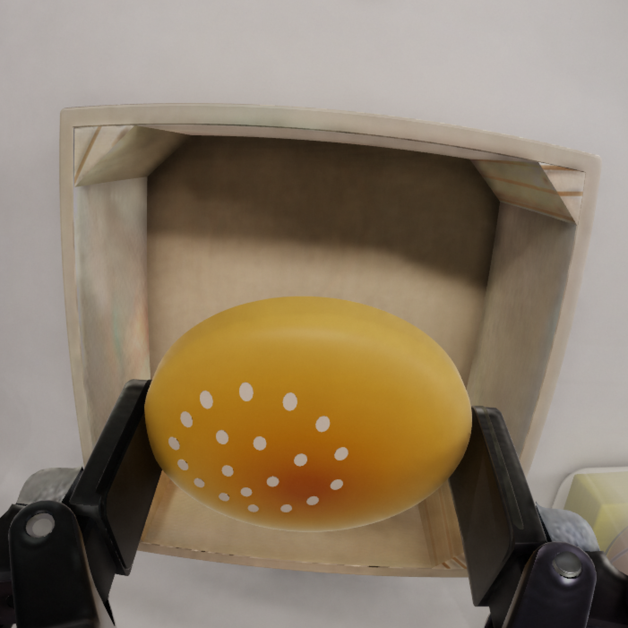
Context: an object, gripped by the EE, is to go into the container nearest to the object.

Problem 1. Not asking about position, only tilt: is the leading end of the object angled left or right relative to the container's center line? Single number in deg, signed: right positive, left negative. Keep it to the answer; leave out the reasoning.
0.0

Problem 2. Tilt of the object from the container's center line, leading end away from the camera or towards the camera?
towards

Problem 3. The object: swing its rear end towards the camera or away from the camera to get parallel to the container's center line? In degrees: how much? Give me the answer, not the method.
towards, 20.7°

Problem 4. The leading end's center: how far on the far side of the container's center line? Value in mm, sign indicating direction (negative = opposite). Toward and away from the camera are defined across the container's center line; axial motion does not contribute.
-1.6

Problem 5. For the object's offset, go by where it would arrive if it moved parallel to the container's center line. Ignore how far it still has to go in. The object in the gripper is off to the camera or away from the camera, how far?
To the camera, 1.6 mm.
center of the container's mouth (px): (311, 386)
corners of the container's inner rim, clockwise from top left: (71, 126), (587, 171), (479, 568), (106, 536)
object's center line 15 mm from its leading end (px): (304, 475)
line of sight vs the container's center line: 26.2°
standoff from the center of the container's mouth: 18.8 mm
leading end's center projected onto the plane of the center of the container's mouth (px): (309, 380)
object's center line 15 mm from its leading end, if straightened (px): (305, 456)
